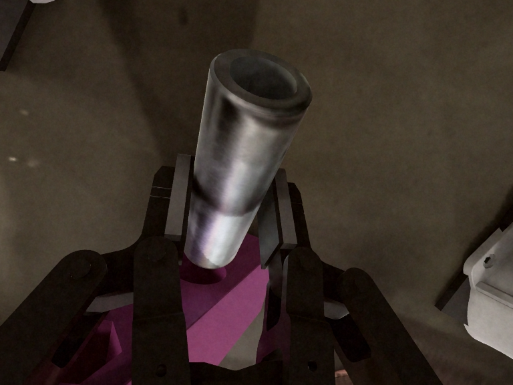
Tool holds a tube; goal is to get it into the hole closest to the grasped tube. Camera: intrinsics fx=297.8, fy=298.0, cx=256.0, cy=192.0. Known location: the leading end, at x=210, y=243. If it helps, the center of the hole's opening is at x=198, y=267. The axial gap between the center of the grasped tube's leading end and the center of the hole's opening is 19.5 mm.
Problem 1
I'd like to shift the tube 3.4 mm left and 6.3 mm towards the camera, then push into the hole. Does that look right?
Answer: No. That move goes the wrong way. Tilt the tube's back end 37° away from the camera, pivoting on its leading end. Shift the tube 3.4 mm left and 6.3 mm away from the camera. Then push it straight in.
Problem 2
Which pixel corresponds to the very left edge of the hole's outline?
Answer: x=169, y=262
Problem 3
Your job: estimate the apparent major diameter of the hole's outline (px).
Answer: 58 px
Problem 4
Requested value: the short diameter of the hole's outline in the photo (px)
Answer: 29 px
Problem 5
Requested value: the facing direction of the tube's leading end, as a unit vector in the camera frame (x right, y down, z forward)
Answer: [-0.26, 0.59, 0.76]
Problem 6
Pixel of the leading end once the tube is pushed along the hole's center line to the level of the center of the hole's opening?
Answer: x=203, y=274
